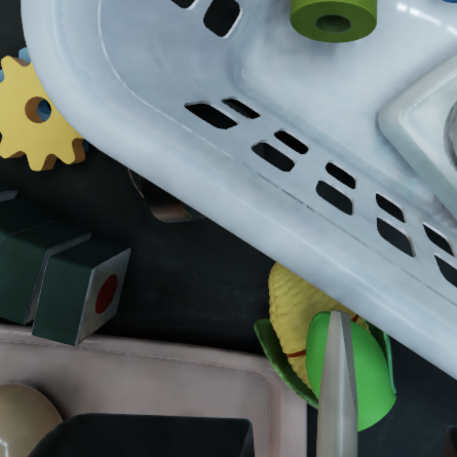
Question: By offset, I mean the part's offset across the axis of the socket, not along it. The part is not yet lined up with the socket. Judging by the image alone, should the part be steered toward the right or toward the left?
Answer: Toward the left

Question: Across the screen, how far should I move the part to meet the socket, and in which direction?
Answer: 5.6 mm to the left

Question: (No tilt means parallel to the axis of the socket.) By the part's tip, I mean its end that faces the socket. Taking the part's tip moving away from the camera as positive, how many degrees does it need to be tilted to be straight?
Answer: -12°

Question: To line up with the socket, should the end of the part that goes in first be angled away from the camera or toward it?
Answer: toward

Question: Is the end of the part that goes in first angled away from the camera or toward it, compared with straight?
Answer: away
